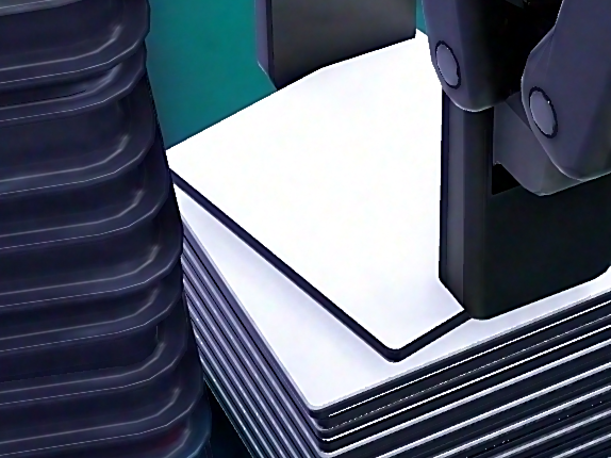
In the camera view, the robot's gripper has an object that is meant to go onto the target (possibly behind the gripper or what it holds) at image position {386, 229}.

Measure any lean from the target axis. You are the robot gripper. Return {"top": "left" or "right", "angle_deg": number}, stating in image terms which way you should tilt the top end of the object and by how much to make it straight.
{"top": "left", "angle_deg": 5}
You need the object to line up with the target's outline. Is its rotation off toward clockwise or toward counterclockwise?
It's off toward counterclockwise.
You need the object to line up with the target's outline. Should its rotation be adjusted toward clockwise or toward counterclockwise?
It should be adjusted toward clockwise.
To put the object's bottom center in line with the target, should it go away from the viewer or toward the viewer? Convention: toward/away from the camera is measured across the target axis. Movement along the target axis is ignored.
toward
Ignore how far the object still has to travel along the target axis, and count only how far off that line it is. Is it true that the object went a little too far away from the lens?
Yes
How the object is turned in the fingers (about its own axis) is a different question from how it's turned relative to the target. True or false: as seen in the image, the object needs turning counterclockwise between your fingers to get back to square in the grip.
False
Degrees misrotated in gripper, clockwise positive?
-13°
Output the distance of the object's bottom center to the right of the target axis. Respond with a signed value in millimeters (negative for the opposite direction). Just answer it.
2.3
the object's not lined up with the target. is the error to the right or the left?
to the right
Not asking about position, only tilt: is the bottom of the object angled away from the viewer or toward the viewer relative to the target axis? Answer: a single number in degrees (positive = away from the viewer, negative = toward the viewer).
-1
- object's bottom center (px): (400, 187)
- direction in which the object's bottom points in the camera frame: [0.06, 0.77, 0.63]
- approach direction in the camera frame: [0.15, 0.76, 0.64]
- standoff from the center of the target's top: 4.3 mm
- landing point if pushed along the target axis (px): (402, 211)
